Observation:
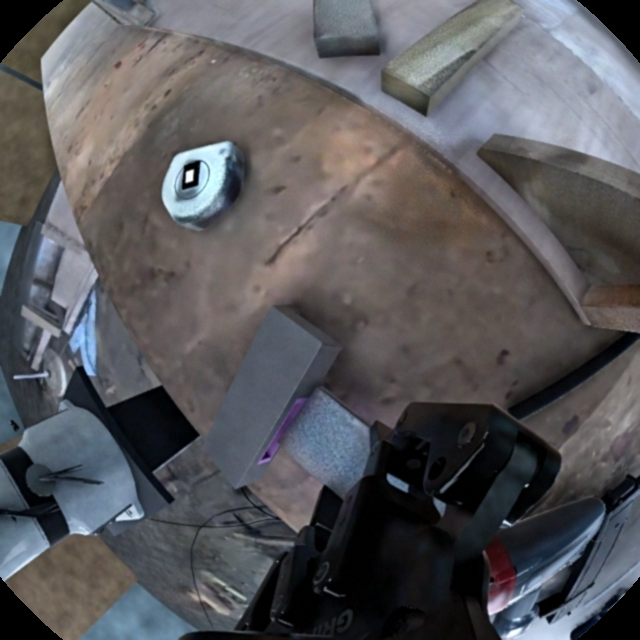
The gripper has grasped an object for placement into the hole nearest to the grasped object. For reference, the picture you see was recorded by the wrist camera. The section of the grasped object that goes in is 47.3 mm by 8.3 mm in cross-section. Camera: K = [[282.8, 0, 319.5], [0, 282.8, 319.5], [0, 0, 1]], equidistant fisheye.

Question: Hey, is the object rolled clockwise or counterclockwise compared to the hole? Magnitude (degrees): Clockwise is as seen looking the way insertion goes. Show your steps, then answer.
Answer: Across its leading end, its midline runs from [280, 441] to [318, 384]
Matched to the hole, that would run from [281, 440] to [316, 384]
So it's rolled about 5° clockwise
Final answer: clockwise, 5°
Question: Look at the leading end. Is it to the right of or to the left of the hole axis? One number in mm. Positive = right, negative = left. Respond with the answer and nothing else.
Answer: 15.9
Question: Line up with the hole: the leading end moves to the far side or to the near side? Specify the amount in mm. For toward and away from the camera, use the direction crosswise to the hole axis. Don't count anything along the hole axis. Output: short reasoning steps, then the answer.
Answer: Leading end at [298, 414], hole at [281, 433]
Gap along the axis ≈ 0.2 mm
Pushed straight in, it lands at [298, 414]
Its miss has a component of 1.7 px to the near side
Scale that way ≈ 0.59 px/mm
Offset = 1.7 / 0.59 = 2.9 mm
Final answer: far side, 2.9 mm
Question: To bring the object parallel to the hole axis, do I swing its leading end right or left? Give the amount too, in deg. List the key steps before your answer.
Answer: Leading end at [298, 414]
30 mm back along its center line: [333, 445]
If it were straight, that would be at [333, 445]
The difference has a component of 0.3 px right
At about 1.68 px/mm, that's 0.3 / 1.68 = 0.2 mm
Its rear end leans asin(0.2 / 30) = 0° that way
Final answer: 0°
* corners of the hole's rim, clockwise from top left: [294, 403], [305, 402], [270, 457], [260, 460]
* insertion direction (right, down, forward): [-0.71, -0.49, 0.51]
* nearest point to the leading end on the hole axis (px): [282, 433]
